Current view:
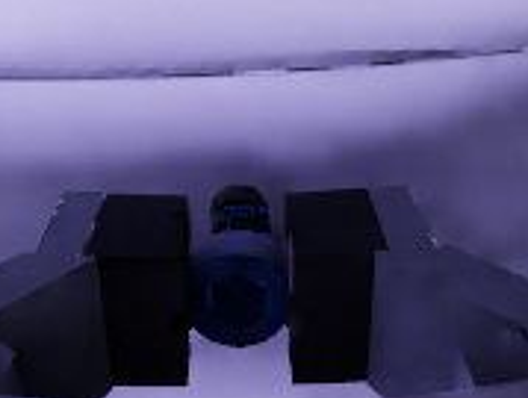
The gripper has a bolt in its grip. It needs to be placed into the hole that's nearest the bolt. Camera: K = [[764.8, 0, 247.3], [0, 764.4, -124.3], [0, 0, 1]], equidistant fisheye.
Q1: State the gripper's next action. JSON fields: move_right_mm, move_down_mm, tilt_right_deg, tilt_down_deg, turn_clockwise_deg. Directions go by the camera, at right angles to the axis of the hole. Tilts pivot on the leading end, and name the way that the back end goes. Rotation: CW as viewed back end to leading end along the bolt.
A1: {"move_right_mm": 0.0, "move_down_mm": 0.4, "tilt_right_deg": 5, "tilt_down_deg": -9, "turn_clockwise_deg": 0}
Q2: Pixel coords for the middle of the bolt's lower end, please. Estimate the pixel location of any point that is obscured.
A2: [242, 217]
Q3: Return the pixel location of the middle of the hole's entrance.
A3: [239, 212]
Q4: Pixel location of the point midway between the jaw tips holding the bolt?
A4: [237, 237]
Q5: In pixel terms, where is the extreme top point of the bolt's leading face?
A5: [241, 192]
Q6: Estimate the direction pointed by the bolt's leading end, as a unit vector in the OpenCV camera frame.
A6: [0.01, 0.09, 1.00]
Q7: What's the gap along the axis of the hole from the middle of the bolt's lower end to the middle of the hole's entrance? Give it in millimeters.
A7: Unclear from nearly end-on: probably 0 to 10 mm. A look from the side would settle it.
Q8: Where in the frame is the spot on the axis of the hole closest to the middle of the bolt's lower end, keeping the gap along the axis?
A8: [241, 220]
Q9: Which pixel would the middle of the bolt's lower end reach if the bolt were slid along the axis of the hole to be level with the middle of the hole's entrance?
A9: [239, 210]
